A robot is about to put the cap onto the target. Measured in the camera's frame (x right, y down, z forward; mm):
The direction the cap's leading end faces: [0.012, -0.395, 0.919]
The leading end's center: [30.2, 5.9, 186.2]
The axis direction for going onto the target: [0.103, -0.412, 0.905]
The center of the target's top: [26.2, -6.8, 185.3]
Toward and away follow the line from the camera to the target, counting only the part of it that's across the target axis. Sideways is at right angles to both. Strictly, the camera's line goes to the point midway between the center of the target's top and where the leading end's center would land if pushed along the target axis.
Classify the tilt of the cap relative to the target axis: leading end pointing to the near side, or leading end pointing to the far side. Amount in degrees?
0°
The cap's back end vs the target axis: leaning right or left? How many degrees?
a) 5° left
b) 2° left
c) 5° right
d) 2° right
c
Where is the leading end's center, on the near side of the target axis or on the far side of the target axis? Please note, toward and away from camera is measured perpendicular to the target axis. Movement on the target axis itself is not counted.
far side
